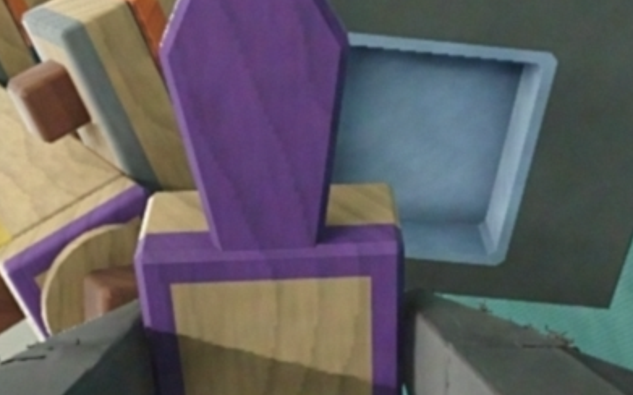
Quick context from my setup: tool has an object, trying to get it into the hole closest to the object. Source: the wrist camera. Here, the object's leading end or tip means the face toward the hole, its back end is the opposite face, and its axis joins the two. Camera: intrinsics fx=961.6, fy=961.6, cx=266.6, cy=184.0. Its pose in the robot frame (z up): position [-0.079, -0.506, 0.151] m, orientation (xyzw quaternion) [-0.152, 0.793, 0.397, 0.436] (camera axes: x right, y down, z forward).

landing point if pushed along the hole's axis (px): (278, 194)
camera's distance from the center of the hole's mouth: 15.0 cm
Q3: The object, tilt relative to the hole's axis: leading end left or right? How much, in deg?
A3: 0 degrees
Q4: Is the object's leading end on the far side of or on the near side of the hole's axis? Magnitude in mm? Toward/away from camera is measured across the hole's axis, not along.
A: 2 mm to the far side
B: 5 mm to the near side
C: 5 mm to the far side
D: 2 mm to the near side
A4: C
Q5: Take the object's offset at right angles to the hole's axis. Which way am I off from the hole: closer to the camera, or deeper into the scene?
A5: Deeper into the scene.
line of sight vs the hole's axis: 29 degrees
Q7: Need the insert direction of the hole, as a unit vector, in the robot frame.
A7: [0.78, 0.35, -0.53]
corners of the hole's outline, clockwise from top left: (313, 40), (544, 63), (494, 256), (287, 237)
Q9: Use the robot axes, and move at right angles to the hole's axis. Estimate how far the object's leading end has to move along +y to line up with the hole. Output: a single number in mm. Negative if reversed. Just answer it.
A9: -5
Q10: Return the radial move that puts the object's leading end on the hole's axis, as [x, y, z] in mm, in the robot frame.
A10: [-10.2, -4.8, -18.3]
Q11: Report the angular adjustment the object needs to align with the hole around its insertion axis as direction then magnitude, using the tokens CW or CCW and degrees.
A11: CW 9
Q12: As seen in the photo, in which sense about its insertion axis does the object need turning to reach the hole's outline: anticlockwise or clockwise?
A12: clockwise
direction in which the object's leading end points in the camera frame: [0.02, -0.50, 0.87]
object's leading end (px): (277, 283)
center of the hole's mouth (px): (409, 155)
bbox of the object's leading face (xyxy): [149, 178, 393, 375]
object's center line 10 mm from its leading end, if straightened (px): (276, 328)
